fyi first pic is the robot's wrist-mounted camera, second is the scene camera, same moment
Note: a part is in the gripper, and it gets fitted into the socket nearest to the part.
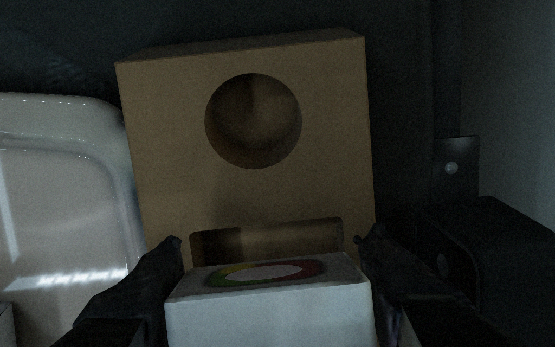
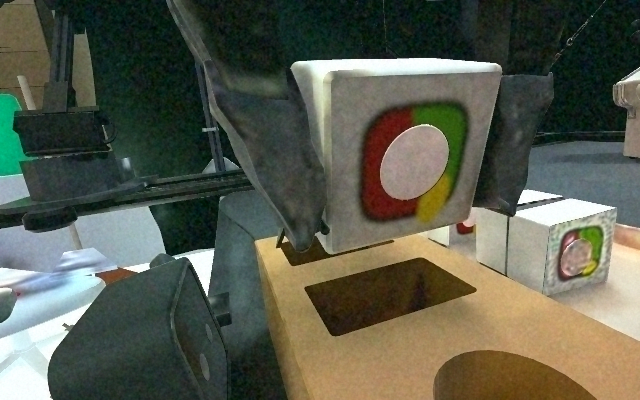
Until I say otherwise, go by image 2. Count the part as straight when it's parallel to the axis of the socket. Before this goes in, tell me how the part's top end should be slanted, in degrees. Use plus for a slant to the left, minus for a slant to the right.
+6.6°

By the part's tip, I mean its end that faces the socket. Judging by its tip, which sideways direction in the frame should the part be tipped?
Right

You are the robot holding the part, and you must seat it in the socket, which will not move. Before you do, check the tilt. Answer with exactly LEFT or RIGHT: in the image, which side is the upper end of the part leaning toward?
RIGHT

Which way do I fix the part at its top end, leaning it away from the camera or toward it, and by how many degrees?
Away from the camera, 13.9°

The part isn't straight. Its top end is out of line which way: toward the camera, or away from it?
toward

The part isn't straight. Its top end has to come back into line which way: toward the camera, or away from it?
away

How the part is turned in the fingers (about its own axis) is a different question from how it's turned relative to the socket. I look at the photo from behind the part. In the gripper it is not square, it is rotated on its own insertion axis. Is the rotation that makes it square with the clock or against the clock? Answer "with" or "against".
with

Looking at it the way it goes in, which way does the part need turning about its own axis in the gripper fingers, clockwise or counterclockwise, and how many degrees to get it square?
3.2° clockwise
